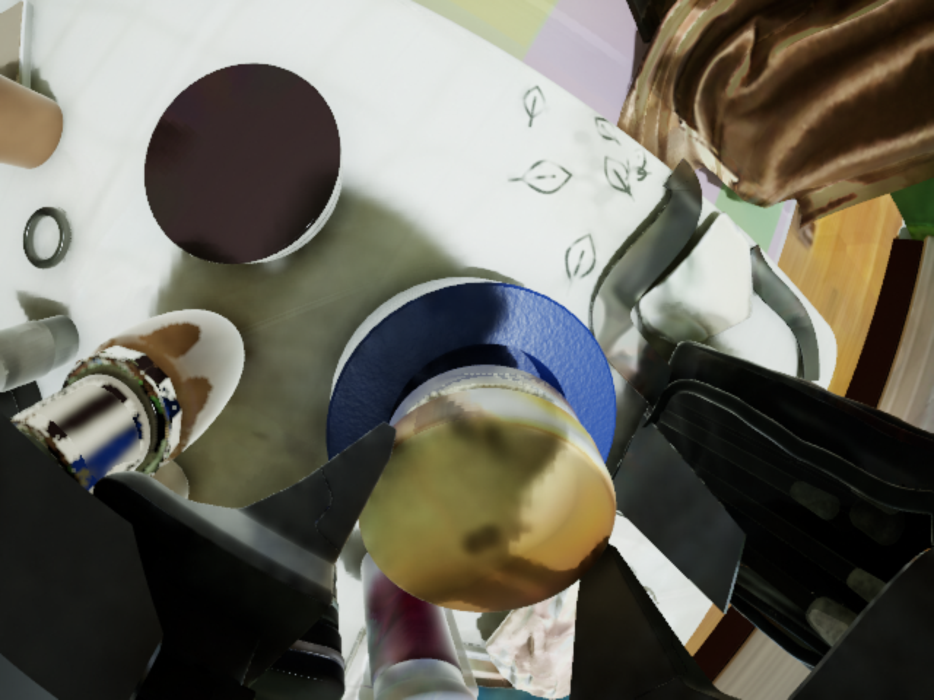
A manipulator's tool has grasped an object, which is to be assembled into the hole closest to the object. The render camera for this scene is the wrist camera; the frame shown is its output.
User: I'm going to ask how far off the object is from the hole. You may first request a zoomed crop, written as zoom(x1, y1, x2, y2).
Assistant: zoom(280, 270, 710, 700)
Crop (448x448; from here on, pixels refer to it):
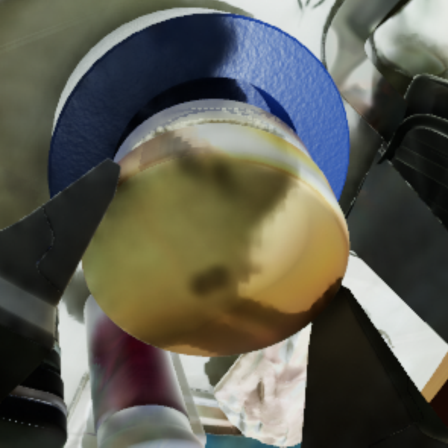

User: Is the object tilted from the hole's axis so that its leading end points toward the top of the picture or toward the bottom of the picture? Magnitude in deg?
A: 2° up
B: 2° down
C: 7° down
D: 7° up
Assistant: D

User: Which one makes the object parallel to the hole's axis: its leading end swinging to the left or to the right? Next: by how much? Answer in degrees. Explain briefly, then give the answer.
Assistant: Leading end at (212,196)
30 mm back along its center line: (215,253)
If it were straight, that would be at (241,240)
The difference has a component of 24.9 px to the left
At about 3.57 px/mm, that's 24.9 / 3.57 = 7.0 mm
Its rear end leans asin(7.0 / 30) = 13° that way, so its leading end points to the right
So: 13° left
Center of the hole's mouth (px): (210,174)
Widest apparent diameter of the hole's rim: 197 px
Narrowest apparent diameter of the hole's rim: 175 px
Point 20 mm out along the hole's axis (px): (226,197)
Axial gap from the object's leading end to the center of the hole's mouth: 18.7 mm
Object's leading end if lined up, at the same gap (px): (225,195)
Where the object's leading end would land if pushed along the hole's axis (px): (198,175)
